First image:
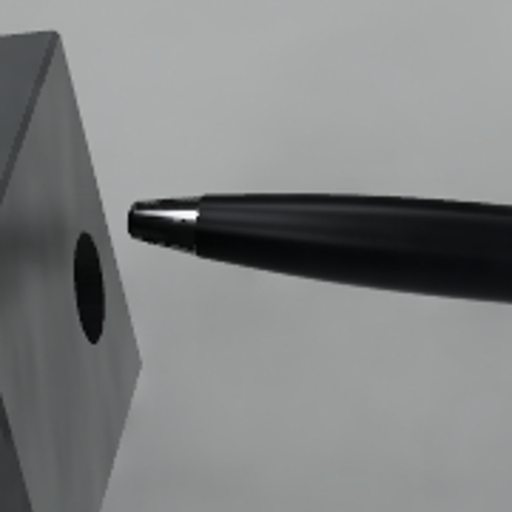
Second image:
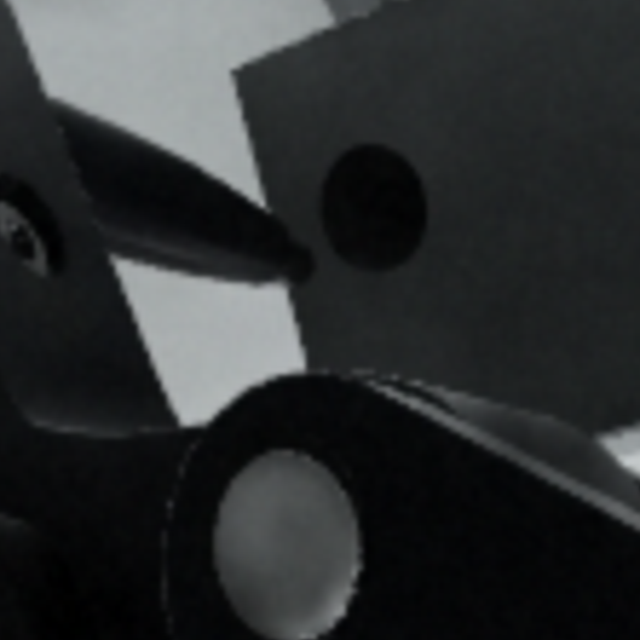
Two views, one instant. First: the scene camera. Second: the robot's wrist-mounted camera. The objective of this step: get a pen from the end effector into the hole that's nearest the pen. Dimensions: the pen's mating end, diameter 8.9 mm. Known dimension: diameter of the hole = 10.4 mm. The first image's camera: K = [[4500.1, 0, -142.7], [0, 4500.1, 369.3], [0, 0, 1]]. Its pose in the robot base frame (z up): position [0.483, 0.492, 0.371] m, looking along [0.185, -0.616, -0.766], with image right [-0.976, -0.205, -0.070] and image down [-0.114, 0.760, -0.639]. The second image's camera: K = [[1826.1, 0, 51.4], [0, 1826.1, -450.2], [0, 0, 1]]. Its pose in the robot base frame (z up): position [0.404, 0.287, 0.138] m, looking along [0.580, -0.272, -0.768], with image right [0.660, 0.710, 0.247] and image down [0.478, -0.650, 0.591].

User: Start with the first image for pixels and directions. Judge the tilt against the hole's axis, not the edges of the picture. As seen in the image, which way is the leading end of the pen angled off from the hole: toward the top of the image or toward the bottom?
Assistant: top
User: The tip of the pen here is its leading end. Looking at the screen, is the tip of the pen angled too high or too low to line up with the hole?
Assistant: Too high
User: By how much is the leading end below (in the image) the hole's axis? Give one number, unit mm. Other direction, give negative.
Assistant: -5.9
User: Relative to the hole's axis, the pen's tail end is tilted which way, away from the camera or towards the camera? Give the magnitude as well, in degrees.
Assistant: 0°
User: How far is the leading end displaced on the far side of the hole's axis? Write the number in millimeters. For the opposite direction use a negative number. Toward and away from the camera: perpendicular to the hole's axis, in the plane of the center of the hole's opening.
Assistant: 3.8
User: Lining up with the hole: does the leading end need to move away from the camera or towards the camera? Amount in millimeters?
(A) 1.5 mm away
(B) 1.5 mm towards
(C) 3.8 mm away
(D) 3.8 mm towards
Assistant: D
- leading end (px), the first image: (130, 219)
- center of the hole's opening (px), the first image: (89, 287)
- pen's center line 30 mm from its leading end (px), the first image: (451, 250)
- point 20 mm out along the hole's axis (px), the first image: (302, 268)
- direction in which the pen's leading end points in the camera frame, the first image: [-0.95, -0.10, 0.29]
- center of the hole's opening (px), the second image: (372, 207)
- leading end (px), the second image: (299, 265)
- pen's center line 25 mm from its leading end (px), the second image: (135, 198)
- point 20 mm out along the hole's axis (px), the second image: (240, 199)
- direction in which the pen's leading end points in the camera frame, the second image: [0.59, 0.46, 0.66]
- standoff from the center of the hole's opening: 3.5 mm
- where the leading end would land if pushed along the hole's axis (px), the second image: (321, 265)
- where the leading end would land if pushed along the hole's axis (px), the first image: (94, 222)
